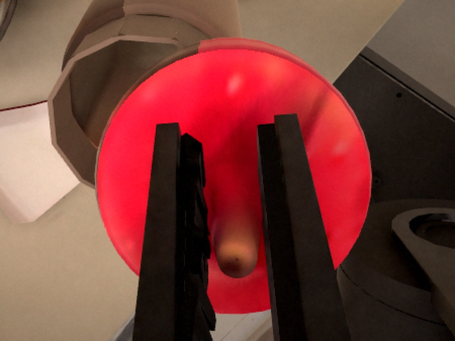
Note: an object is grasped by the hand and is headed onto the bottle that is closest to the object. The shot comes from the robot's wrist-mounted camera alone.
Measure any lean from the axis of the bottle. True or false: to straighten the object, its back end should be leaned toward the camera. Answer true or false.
false

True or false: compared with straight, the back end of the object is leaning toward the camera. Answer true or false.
true

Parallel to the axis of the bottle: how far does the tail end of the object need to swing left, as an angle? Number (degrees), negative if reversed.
-4

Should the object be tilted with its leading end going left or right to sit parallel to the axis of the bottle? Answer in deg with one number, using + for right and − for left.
-4

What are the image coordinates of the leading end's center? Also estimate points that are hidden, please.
[230, 162]

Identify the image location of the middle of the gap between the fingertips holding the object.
[229, 156]

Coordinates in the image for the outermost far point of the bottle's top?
[141, 206]

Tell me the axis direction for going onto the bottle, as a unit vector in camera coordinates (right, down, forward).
[0.02, -0.51, 0.86]

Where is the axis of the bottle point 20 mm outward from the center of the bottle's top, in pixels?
[135, 169]

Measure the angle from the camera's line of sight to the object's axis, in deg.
12

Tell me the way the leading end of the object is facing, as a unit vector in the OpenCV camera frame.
[0.03, -0.17, 0.98]

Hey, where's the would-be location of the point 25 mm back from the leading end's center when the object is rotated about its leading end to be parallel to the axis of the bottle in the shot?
[232, 228]

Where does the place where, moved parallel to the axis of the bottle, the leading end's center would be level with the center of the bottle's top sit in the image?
[229, 131]

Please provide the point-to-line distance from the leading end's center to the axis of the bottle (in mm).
23.1
